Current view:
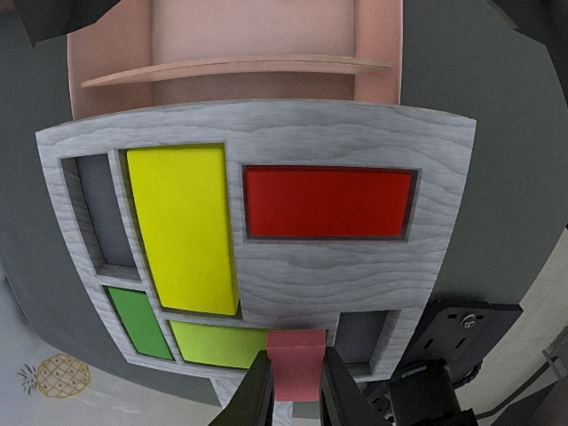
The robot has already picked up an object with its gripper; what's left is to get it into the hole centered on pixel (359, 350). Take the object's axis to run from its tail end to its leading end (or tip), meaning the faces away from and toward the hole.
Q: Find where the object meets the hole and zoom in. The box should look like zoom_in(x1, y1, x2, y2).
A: zoom_in(130, 126, 430, 426)
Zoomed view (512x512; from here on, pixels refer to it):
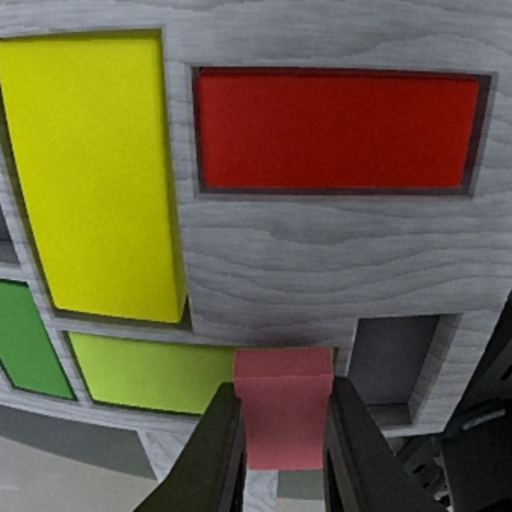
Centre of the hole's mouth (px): [390, 383]
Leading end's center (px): [284, 404]
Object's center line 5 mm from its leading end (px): [284, 422]
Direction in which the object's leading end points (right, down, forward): [0.02, -0.44, 0.90]
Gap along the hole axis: 3.2 mm
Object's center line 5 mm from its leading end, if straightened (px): [284, 422]
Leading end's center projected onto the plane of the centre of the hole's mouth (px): [284, 393]
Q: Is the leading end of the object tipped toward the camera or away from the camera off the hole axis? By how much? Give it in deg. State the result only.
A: 0 deg
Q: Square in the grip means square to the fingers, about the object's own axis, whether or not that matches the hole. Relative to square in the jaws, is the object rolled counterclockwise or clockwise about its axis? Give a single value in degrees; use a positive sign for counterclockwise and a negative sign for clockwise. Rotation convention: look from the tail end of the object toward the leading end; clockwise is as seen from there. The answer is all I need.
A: +1
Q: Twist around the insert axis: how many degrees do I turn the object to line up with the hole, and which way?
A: 3°, clockwise
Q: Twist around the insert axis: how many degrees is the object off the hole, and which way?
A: 3°, counterclockwise
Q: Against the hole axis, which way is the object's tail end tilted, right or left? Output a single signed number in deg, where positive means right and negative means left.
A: +1
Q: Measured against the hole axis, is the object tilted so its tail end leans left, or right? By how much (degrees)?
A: Right, 1 deg
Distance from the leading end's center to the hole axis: 24.9 mm
